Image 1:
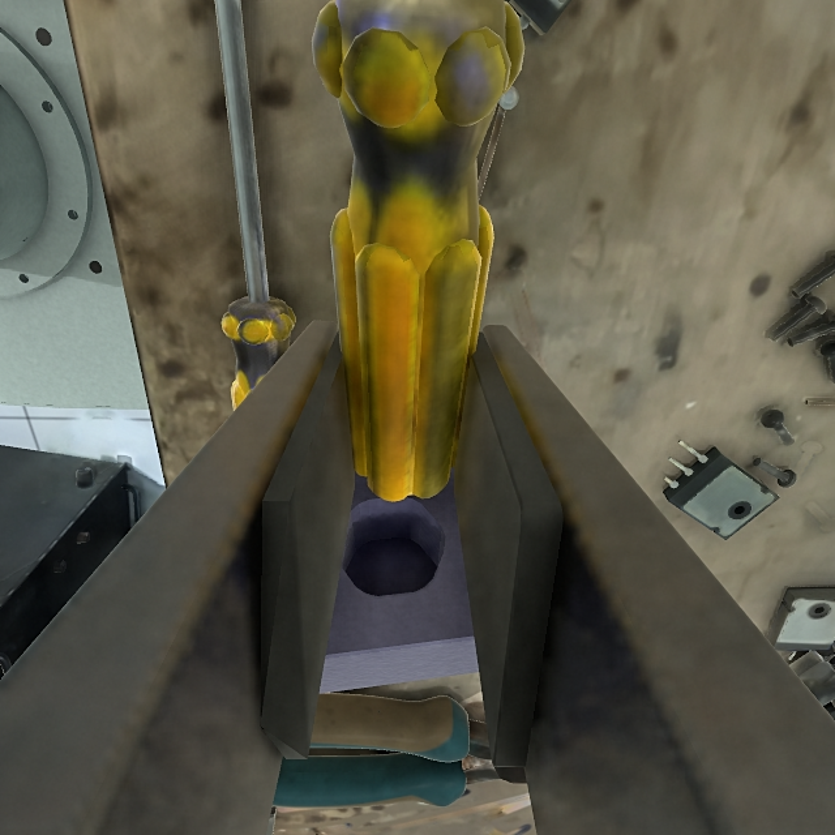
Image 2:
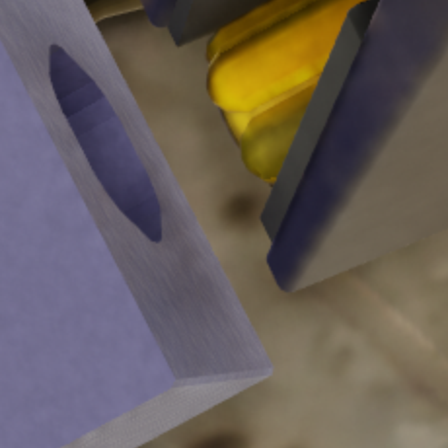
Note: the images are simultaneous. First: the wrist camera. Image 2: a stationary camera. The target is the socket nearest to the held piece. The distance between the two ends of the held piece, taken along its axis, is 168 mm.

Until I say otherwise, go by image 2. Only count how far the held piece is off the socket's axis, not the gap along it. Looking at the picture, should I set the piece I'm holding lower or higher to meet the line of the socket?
higher

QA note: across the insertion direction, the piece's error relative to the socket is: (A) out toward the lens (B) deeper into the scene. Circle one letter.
B

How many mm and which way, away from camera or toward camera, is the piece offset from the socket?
9.5 mm away from the camera.
